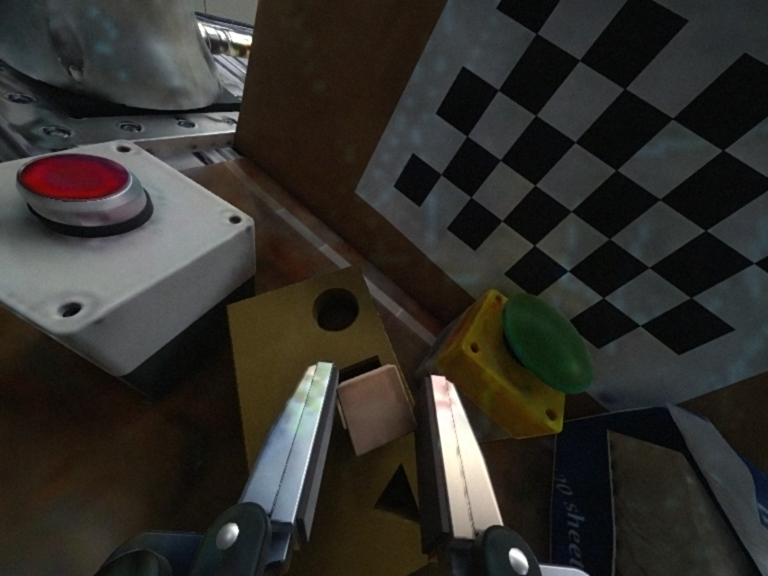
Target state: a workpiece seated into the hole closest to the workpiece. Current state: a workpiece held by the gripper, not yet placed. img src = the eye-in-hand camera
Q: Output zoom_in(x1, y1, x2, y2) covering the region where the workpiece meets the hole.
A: zoom_in(250, 320, 430, 500)
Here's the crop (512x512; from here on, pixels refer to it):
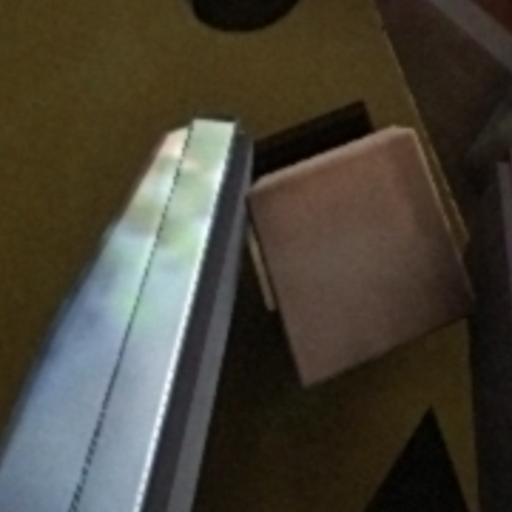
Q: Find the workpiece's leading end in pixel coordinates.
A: (351, 225)
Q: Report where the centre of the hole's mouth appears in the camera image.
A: (318, 199)
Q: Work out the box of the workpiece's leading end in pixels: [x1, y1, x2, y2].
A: [257, 125, 447, 334]
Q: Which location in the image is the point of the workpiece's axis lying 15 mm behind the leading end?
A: (358, 245)
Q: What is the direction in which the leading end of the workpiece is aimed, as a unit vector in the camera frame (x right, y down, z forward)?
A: [-0.09, 0.28, 0.96]
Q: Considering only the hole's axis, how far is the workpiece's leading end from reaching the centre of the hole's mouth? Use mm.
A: Unclear from nearly end-on: probably 3 to 15 mm. A side view would help.
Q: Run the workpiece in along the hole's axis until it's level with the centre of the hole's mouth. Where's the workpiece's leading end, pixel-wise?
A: (352, 226)
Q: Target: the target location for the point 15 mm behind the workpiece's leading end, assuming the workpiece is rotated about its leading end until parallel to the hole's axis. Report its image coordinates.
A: (350, 221)
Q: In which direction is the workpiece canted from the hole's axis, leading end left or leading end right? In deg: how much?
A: Left, 4°
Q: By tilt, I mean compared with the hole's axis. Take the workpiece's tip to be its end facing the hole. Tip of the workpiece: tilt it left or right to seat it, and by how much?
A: Right by 4°
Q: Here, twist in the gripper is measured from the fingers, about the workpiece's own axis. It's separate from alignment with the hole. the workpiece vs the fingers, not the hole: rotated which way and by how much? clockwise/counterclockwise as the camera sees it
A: counterclockwise, 26°
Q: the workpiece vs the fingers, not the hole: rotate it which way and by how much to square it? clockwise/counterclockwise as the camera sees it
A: clockwise, 26°
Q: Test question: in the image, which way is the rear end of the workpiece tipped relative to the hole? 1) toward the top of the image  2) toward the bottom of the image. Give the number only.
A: 2
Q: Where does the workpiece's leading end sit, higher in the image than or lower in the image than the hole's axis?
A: Lower
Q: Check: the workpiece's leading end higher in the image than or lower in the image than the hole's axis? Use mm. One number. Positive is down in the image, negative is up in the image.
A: 3.5
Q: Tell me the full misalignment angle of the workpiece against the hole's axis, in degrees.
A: 10°
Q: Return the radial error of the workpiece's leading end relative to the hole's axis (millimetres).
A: 5.9 mm
